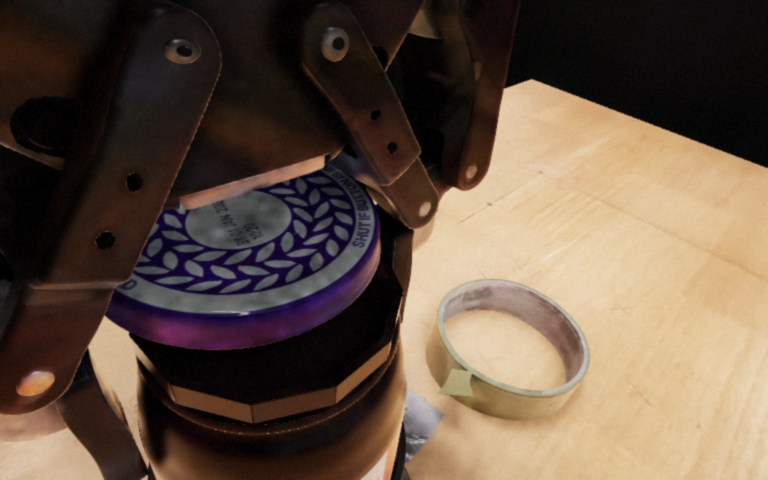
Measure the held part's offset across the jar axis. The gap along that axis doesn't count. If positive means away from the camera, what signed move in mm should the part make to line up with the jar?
-12.7 mm
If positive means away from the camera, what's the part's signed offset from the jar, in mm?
+12.7 mm
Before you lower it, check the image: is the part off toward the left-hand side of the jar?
Yes
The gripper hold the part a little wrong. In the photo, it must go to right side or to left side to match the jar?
Right side
